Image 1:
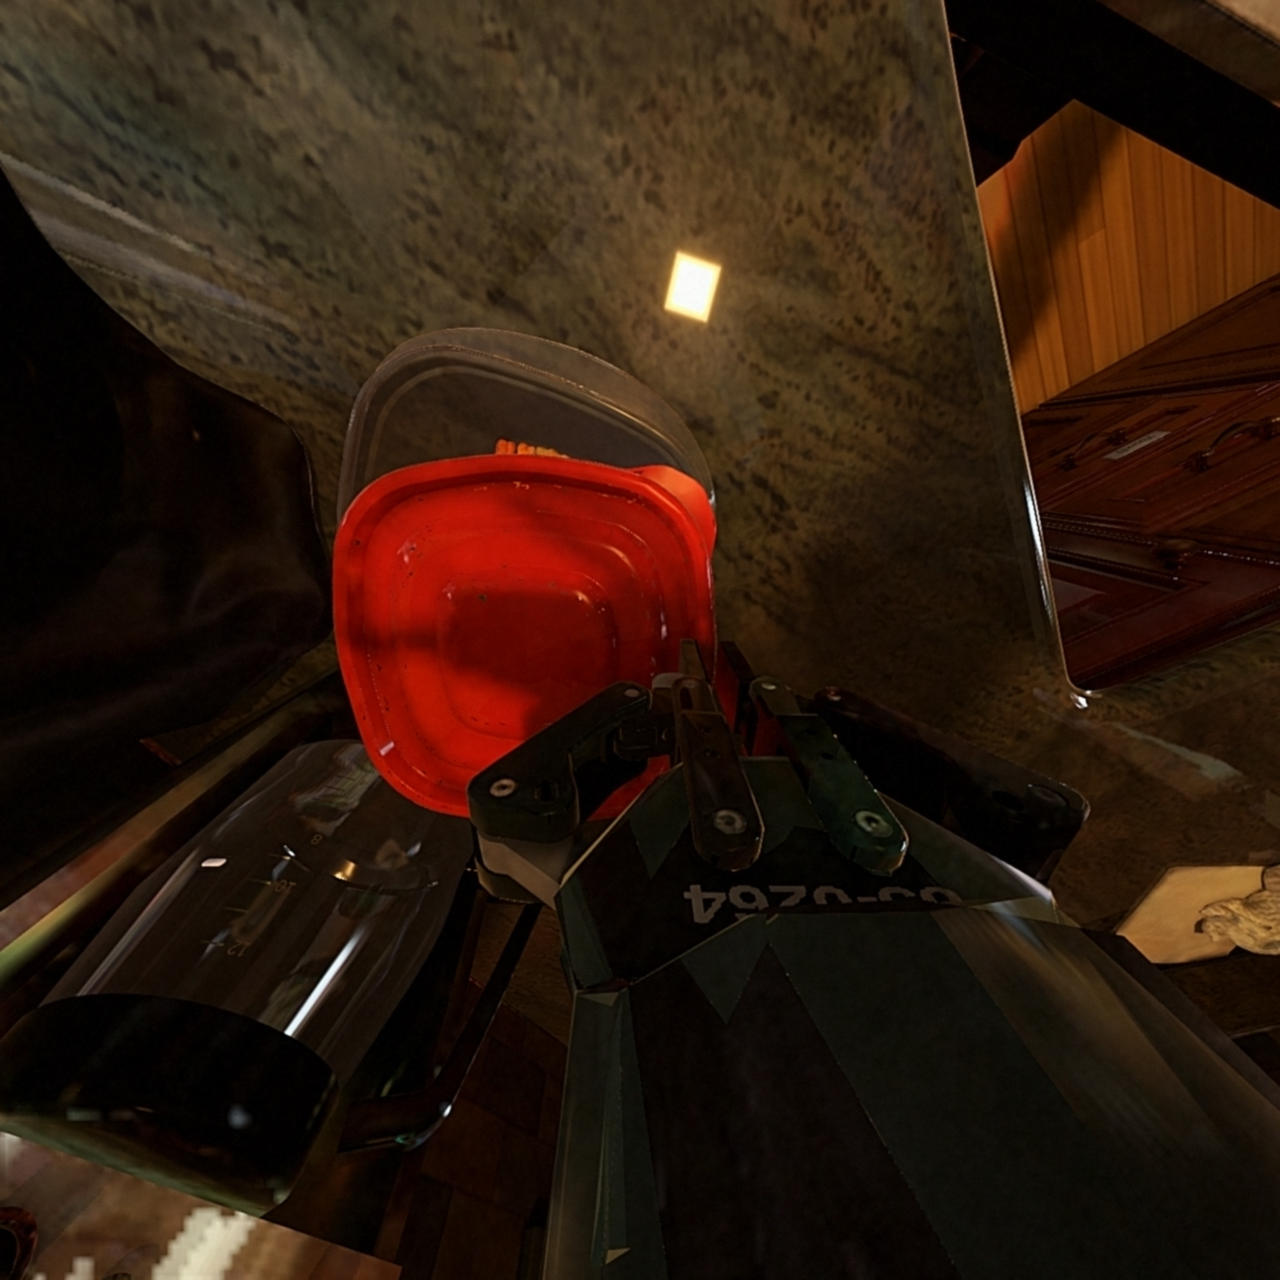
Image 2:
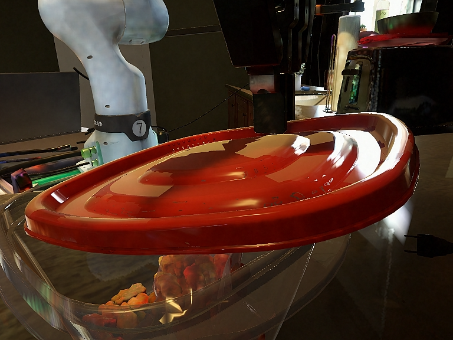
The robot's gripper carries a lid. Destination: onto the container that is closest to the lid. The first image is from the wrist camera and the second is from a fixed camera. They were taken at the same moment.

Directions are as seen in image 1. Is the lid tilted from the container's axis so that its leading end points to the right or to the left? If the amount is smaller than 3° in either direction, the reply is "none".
none
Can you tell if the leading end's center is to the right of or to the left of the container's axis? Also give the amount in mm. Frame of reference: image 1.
8.8 mm right
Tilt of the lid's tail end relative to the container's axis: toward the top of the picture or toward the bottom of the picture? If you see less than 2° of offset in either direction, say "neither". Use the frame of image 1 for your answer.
up
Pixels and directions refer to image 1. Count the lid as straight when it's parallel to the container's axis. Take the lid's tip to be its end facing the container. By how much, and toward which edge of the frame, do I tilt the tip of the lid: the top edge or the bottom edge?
10° toward the top edge
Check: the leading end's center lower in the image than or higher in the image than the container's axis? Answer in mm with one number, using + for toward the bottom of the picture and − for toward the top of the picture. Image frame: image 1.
+29.9
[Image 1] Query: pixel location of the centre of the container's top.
[519, 571]
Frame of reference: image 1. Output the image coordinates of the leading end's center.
[539, 648]
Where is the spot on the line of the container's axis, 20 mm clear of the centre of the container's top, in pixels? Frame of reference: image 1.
[506, 584]
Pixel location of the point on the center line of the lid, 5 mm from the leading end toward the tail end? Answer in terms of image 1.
[536, 651]
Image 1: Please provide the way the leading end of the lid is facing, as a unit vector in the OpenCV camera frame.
[0.00, -0.24, 0.97]
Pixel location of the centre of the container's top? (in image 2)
[170, 192]
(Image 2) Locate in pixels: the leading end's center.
[227, 166]
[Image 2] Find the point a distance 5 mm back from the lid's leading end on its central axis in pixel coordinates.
[225, 156]
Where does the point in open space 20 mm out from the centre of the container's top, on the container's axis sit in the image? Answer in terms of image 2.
[166, 156]
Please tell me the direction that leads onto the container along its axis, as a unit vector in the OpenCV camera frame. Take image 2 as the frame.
[0.03, 0.95, 0.31]
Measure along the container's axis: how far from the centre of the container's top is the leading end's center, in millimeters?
15.5 mm
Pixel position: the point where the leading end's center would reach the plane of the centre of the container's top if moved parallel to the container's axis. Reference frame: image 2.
[227, 194]
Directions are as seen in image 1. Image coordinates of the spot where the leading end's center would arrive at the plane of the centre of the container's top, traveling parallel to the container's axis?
[546, 634]
